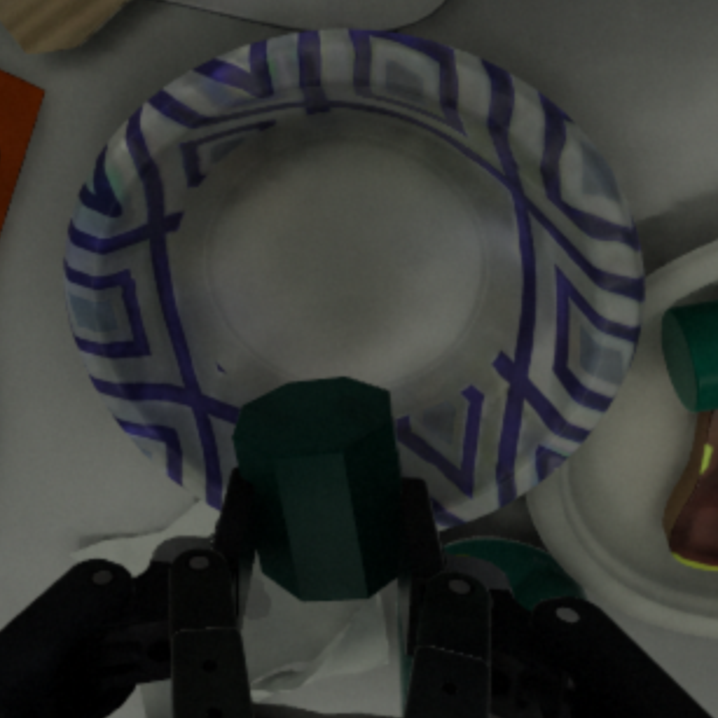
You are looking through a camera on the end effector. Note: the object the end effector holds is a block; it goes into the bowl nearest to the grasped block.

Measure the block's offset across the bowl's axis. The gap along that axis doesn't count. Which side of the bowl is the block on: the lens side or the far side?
the far side

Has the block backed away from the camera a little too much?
Yes

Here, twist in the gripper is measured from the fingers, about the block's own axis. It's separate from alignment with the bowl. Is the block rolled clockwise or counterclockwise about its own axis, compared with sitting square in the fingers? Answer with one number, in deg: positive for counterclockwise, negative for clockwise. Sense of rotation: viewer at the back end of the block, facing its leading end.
11

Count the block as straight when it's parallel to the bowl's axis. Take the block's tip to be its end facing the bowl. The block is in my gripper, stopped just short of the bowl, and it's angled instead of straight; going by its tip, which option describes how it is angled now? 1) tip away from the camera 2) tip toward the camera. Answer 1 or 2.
1

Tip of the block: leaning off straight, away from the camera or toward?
Away

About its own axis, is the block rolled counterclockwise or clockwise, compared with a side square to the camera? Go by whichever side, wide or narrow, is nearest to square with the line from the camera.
counterclockwise
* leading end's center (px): x=328, y=444
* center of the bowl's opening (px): x=333, y=333
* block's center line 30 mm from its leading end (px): x=323, y=509
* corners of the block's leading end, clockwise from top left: x=282, y=382, x=351, y=374, x=373, y=503, x=306, y=508
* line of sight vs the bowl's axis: 31°
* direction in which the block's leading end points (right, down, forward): [0.16, -0.31, 0.94]
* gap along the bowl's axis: 5.6 mm
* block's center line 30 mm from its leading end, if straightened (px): x=323, y=524
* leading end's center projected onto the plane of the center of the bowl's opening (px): x=329, y=431
